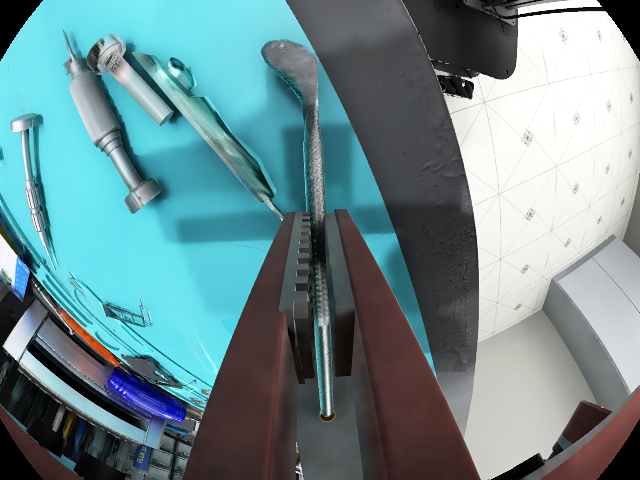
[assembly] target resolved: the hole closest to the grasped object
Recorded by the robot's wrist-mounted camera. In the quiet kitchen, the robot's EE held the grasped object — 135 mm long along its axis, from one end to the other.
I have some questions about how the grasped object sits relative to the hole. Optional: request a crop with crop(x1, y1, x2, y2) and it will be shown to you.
crop(280, 350, 380, 450)
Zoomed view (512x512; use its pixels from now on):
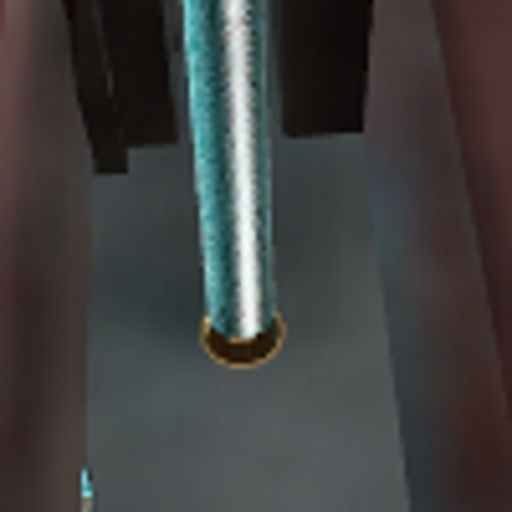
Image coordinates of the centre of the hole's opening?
x=241, y=331
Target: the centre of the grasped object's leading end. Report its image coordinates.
x=241, y=318
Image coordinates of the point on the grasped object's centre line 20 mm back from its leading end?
x=232, y=152
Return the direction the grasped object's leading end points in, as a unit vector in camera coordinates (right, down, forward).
[0.05, 0.98, 0.21]
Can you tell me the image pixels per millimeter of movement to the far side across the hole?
10.9
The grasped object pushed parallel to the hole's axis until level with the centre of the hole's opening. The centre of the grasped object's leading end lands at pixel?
x=241, y=322
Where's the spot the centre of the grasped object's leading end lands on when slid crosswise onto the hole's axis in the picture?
x=242, y=326
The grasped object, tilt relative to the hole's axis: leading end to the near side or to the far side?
near side
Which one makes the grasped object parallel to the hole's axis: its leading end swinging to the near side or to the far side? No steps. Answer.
far side
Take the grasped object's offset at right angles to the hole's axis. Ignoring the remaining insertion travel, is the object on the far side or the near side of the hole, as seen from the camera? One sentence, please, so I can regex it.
It is on the far side.
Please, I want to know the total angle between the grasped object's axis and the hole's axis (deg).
21.6
